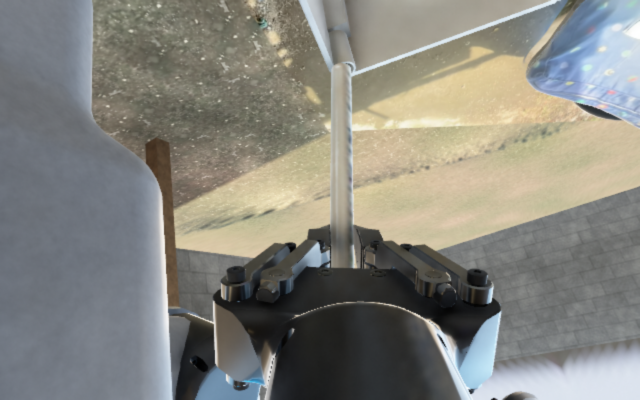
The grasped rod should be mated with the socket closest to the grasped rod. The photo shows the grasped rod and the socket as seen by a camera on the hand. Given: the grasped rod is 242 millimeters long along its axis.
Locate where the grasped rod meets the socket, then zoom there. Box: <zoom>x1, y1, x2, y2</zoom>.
<zoom>300, 40, 410, 150</zoom>
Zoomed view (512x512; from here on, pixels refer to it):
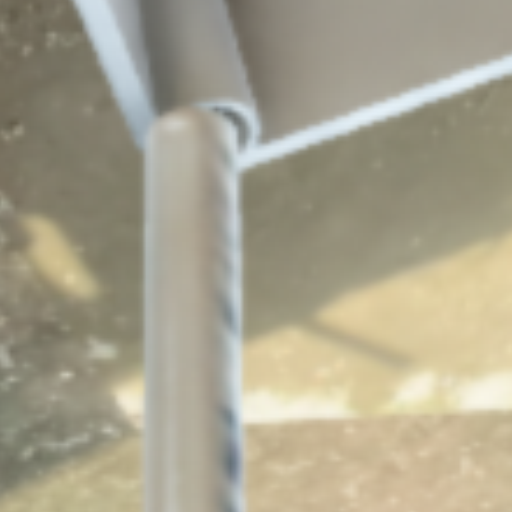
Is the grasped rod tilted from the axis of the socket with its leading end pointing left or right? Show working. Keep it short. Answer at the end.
Leading end at [191, 137]
50 mm back along its center line: [192, 418]
If it were straight, that would be at [265, 411]
The difference has a component of 71.9 px left
At about 6.96 px/mm, that's 71.9 / 6.96 = 10.3 mm
Its tail end leans asin(10.3 / 50) = 12° that way, so its leading end points right
Final answer: Right
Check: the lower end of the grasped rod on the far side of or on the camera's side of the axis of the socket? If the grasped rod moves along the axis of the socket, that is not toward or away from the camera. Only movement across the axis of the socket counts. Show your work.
Leading end at [191, 137], socket at [203, 142]
Gap along the axis ≈ 3.4 mm
Pushed straight in, it lands at [186, 120]
Its miss has a component of 25.8 px towards the camera
Scale that way ≈ 4.17 px/mm
Offset = 25.8 / 4.17 = 6.2 mm
Final answer: Camera's side
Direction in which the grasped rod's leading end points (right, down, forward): [0.02, -0.93, 0.36]
